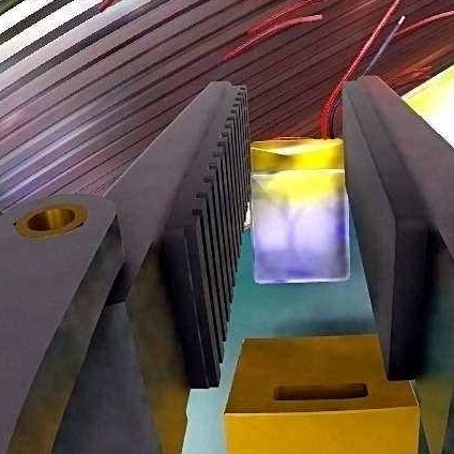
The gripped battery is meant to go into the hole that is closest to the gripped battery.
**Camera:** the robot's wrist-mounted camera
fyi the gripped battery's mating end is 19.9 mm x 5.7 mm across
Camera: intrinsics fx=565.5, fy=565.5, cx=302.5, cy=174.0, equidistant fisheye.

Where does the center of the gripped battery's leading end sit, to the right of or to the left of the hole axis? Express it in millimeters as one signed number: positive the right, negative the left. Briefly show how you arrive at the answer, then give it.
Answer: Leading end at (302, 279), hole at (320, 392)
Gap along the axis ≈ 28.1 mm
Pushed straight in, it lands at (306, 396)
Its miss has a component of 13.8 px to the left
Scale that way ≈ 4.43 px/mm
Offset = 13.8 / 4.43 = 3.1 mm
Answer: -3.1
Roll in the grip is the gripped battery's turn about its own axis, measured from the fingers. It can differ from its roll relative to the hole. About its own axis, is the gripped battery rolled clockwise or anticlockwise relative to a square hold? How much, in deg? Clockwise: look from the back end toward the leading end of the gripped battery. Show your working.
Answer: Across its leading end, its midline runs from (254, 280) to (349, 277)
Square in the fingers, that would run from (254, 281) to (349, 277)
So it's rolled about 2° clockwise
Answer: 2° clockwise
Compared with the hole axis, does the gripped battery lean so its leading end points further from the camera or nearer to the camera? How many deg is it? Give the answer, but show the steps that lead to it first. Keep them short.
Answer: Leading end at (302, 279)
50 mm back along its center line: (292, 36)
If it were straight, that would be at (292, 36)
The difference has a component of 0.1 px further from the camera
At about 0.62 px/mm, that's 0.1 / 0.62 = 0.2 mm
Its back end leans asin(0.2 / 50) = 0° that way
Answer: 0°
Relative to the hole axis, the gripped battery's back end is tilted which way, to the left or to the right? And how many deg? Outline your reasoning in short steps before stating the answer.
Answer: Leading end at (302, 279)
50 mm back along its center line: (292, 36)
If it were straight, that would be at (292, 36)
The difference has a component of 0.2 px to the right
At about 4.99 px/mm, that's 0.2 / 4.99 = 0.0 mm
Its back end leans asin(0.0 / 50) = 0° that way
Answer: 0°
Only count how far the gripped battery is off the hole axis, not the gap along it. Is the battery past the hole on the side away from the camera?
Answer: No
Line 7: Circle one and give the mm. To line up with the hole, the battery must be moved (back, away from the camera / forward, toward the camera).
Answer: Back, away from the camera, 1.7 mm
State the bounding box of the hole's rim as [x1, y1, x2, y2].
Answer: [272, 382, 369, 401]
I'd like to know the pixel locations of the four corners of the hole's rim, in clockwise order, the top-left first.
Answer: (274, 386), (366, 382), (369, 397), (272, 401)
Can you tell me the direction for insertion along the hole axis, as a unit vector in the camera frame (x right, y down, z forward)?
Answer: [0.04, 0.99, 0.12]
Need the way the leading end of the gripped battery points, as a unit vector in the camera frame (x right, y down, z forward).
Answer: [0.04, 0.99, 0.11]
